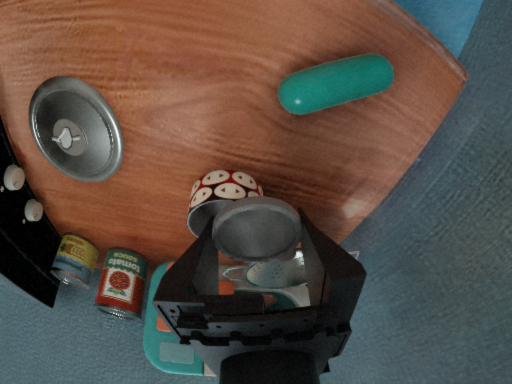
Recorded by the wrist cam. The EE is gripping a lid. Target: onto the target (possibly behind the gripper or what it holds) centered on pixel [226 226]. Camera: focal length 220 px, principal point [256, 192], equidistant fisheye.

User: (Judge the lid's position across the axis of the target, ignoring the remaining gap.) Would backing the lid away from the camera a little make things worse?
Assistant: No
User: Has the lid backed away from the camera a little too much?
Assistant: No
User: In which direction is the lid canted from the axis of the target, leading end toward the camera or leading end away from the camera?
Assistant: away
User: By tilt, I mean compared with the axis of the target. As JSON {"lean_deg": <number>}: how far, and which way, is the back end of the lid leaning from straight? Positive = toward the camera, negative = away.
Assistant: {"lean_deg": 7}
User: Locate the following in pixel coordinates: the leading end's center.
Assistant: [257, 229]
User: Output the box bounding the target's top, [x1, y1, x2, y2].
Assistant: [186, 199, 266, 246]
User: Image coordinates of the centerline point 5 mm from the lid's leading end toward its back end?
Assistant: [257, 234]
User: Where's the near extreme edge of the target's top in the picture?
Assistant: [223, 198]
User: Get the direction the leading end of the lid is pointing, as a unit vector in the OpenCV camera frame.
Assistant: [-0.05, -0.63, 0.78]
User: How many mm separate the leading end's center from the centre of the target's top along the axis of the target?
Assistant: 6 mm
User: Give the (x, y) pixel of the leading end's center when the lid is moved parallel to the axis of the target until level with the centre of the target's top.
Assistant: [256, 223]
